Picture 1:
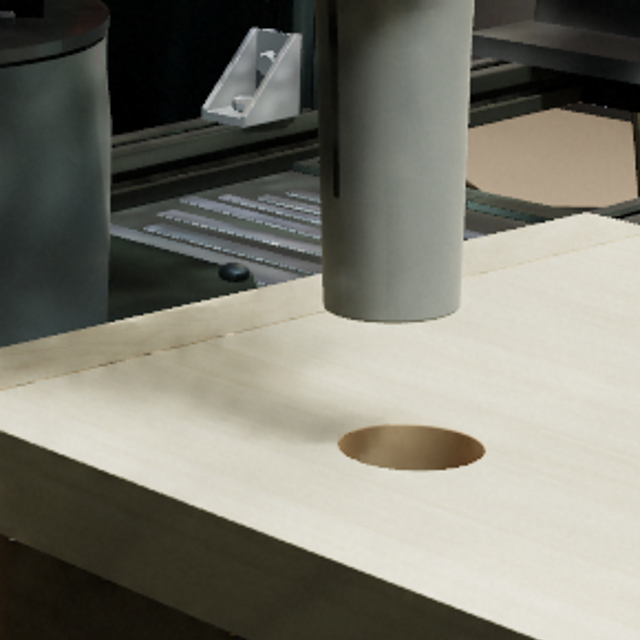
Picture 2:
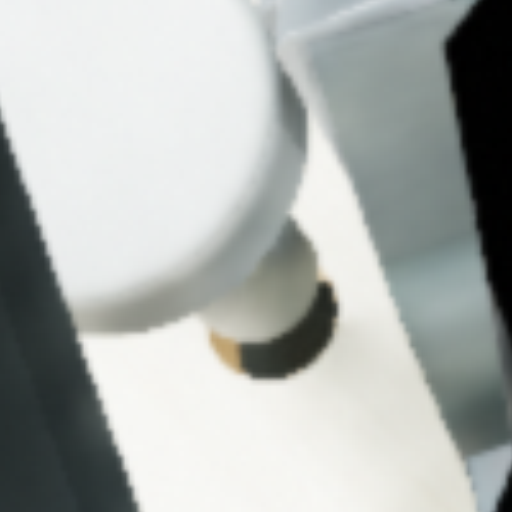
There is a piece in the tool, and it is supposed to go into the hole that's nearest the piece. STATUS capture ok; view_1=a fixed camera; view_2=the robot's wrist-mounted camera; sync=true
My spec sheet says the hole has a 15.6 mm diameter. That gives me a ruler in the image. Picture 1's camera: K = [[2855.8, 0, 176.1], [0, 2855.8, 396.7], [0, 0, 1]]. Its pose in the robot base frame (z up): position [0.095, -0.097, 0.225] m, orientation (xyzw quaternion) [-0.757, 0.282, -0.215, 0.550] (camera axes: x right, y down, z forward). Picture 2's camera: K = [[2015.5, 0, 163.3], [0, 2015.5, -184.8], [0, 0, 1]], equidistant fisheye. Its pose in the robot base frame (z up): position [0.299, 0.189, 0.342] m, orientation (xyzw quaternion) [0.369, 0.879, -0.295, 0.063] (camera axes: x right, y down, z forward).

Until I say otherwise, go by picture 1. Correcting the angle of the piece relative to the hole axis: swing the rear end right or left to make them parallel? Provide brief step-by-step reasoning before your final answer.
Leading end at (391, 307)
20 mm back along its center line: (393, 118)
If it were straight, that would be at (399, 119)
The difference has a component of 6.3 px left
At about 9.76 px/mm, that's 6.3 / 9.76 = 0.6 mm
Its rear end leans asin(0.6 / 20) = 2° that way, so its leading end points right
So: Right
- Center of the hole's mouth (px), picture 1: (411, 447)
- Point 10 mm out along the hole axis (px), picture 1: (415, 357)
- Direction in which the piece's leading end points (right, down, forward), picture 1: [0.01, 0.96, 0.28]
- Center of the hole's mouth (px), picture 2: (271, 314)
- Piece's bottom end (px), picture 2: (255, 277)
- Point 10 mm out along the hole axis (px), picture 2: (245, 291)
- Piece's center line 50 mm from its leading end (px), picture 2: (100, 129)
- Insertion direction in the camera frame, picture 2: [0.33, 0.47, 0.82]
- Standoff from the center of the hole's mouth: 15.4 mm
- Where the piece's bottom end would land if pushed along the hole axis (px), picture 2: (294, 314)
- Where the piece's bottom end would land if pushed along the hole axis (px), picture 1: (385, 446)
